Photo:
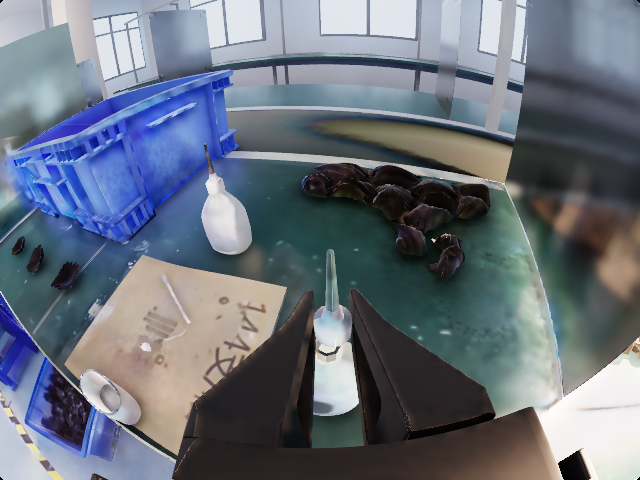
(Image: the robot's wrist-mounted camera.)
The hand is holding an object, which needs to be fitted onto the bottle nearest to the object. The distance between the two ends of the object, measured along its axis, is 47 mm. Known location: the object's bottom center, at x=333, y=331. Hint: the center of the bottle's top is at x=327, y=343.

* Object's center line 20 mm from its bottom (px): x=332, y=303
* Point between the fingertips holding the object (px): x=331, y=300
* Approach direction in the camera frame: [0.03, 0.75, 0.66]
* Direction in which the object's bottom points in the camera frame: [0.05, 0.77, 0.64]
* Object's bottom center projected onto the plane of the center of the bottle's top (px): x=332, y=338
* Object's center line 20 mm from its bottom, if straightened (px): x=333, y=305

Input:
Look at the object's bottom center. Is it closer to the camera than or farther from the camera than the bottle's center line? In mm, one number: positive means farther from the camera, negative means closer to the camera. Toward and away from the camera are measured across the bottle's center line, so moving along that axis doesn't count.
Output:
2.6

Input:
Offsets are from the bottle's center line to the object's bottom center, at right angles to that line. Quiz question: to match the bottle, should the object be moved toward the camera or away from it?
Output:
Toward it

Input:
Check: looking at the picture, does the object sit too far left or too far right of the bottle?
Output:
Too far right

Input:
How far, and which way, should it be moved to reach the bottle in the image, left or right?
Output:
2.5 mm left
